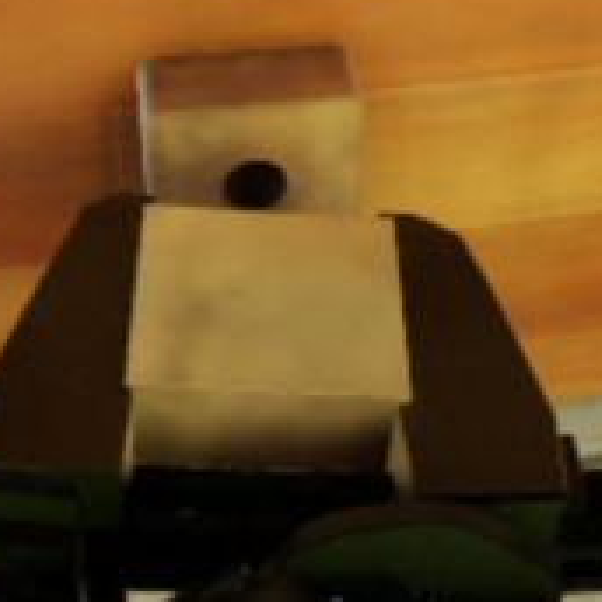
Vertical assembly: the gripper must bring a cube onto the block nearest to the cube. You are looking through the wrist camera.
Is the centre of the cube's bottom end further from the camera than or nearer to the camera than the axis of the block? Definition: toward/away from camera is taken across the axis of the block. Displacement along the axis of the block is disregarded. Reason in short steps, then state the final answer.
Leading end at (261, 294), block at (257, 190)
Gap along the axis ≈ 23.2 mm
Pushed straight on, it lands at (239, 177)
Its miss has a component of 16.0 px nearer to the camera
Scale that way ≈ 5.41 px/mm
Offset = 16.0 / 5.41 = 3.0 mm
Answer: nearer

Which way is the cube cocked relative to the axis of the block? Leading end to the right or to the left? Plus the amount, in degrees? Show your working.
Leading end at (261, 294)
20 mm back along its center line: (261, 415)
If it were straight, that would be at (285, 414)
The difference has a component of 24.2 px to the left
At about 8.79 px/mm, that's 24.2 / 8.79 = 2.8 mm
Its back end leans asin(2.8 / 20) = 8° that way, so its leading end points to the right
Answer: 8 deg right

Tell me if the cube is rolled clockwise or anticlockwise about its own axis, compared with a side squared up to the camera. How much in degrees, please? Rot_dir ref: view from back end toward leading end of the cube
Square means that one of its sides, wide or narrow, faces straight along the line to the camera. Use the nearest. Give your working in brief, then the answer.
Across its leading end, its midline runs from (143, 287) to (379, 299)
Square to the camera, that would run from (143, 291) to (380, 295)
So it's rolled about 3° clockwise
Answer: 3 deg clockwise

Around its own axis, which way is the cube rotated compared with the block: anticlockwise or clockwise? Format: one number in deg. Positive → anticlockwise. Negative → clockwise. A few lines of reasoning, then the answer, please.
Across its leading end, its midline runs from (143, 287) to (379, 299)
Matched to the block, that would run from (143, 293) to (380, 293)
So it's rolled about 4° clockwise
Answer: -4

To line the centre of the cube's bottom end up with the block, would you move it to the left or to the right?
right
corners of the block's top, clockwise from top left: (141, 116), (367, 97), (361, 255), (154, 274)
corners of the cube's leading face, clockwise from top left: (144, 202), (393, 216), (367, 373), (142, 362)
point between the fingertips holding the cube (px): (260, 281)
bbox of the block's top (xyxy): [141, 97, 367, 274]
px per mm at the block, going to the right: 7.2
